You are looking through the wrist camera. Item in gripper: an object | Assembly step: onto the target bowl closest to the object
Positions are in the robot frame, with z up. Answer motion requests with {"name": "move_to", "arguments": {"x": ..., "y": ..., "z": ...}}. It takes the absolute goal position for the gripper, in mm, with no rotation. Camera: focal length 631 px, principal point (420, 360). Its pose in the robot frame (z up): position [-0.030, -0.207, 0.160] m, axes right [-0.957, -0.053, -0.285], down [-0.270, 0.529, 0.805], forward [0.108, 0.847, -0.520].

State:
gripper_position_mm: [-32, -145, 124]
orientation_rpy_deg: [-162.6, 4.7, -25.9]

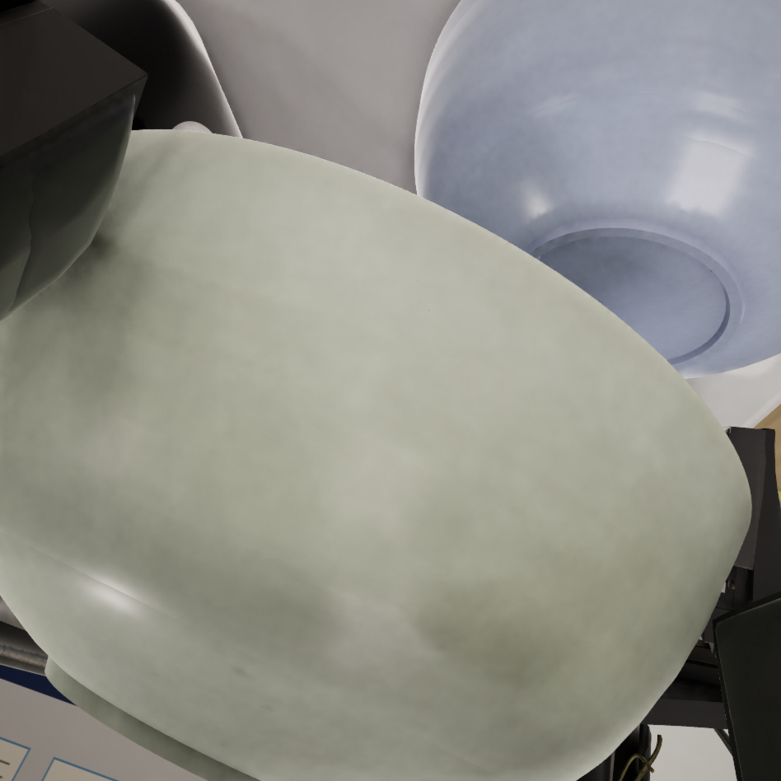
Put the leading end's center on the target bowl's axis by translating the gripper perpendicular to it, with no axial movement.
{"name": "move_to", "arguments": {"x": -76, "y": -135, "z": 124}}
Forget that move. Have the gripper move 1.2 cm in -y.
{"name": "move_to", "arguments": {"x": -32, "y": -157, "z": 124}}
